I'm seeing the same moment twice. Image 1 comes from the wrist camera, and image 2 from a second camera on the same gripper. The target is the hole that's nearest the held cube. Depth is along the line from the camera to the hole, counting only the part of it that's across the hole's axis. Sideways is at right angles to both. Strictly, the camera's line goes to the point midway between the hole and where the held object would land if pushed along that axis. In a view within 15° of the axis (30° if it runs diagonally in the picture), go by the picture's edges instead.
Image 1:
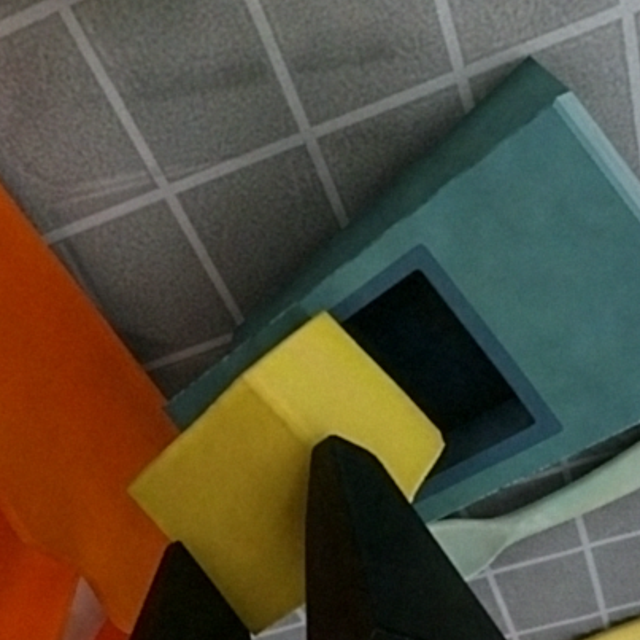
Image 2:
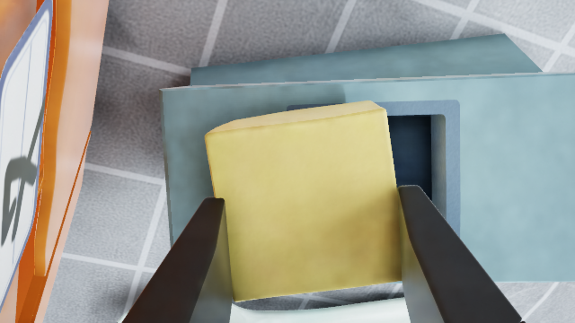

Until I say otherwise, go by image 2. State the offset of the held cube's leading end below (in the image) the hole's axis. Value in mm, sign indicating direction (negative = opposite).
-3
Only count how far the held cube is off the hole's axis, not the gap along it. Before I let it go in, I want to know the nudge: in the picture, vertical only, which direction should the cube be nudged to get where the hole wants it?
Down
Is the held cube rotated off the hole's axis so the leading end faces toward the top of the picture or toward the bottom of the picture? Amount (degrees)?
1° up
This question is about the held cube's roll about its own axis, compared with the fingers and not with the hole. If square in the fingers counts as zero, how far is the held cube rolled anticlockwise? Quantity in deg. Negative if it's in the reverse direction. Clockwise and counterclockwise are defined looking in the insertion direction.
4
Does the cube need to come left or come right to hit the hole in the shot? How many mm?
Right, 16 mm
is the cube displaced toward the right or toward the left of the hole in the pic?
toward the left
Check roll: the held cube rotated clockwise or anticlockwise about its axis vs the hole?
anticlockwise
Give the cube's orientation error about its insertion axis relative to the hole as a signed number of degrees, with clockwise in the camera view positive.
-6°
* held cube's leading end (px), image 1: (328, 421)
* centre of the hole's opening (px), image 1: (403, 390)
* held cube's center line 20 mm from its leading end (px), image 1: (287, 473)
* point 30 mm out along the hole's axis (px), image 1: (350, 468)
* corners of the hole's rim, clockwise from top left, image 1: (286, 362), (419, 265), (538, 422), (390, 499)
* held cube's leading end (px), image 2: (311, 176)
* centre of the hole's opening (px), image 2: (374, 186)
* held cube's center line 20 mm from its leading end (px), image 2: (308, 195)
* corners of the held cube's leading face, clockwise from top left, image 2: (231, 118), (372, 98), (389, 233), (252, 250)
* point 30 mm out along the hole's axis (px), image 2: (385, 215)
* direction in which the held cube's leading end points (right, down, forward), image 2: [0.06, -0.17, 0.98]
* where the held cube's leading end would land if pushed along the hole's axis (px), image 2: (311, 174)
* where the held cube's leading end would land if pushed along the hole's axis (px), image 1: (335, 412)
